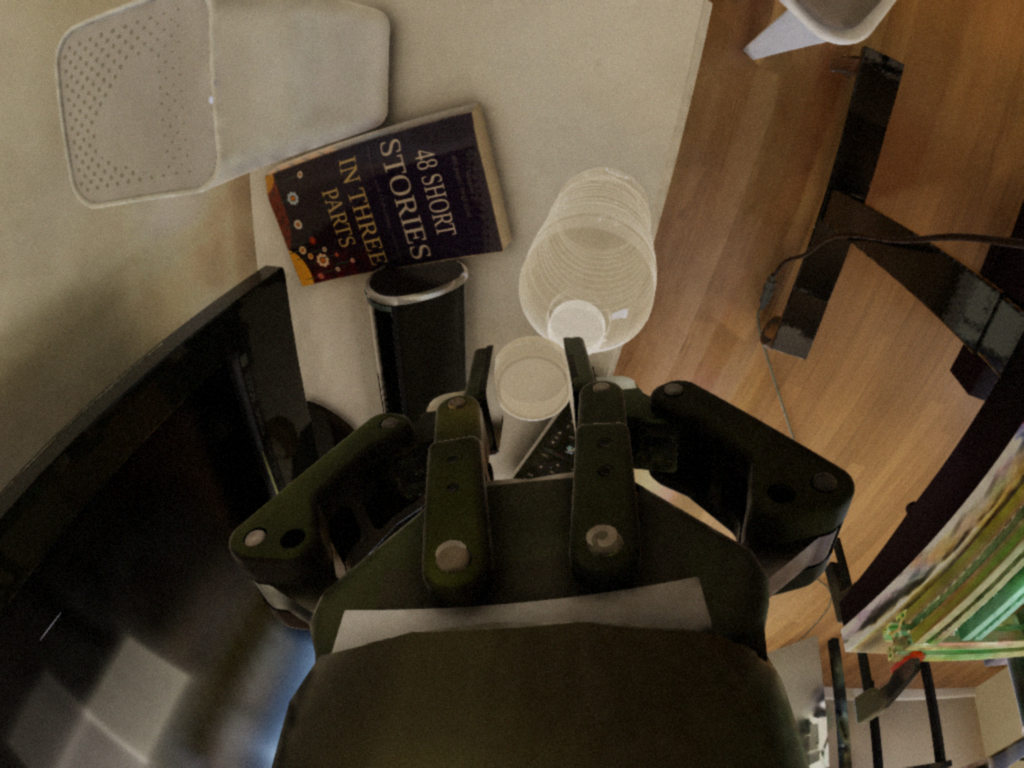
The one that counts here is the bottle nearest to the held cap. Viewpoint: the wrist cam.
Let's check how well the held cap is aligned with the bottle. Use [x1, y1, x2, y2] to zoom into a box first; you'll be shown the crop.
[450, 230, 670, 450]
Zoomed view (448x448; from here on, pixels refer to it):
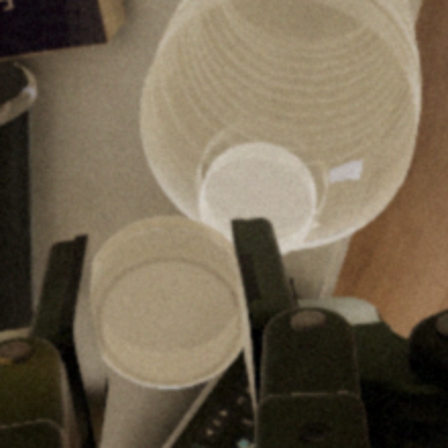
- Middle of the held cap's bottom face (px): (168, 290)
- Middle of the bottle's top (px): (255, 209)
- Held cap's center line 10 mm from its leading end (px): (169, 318)
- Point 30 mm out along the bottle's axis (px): (233, 298)
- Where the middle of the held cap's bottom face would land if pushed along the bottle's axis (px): (191, 223)
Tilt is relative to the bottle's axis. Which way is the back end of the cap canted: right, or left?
It's canted right.
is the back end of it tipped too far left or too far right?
right
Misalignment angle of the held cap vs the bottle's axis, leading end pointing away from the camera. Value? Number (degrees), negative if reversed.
8.8
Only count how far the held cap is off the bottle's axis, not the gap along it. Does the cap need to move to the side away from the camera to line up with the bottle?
No
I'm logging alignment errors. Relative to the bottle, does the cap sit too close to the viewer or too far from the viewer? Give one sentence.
It sits too far from the viewer.
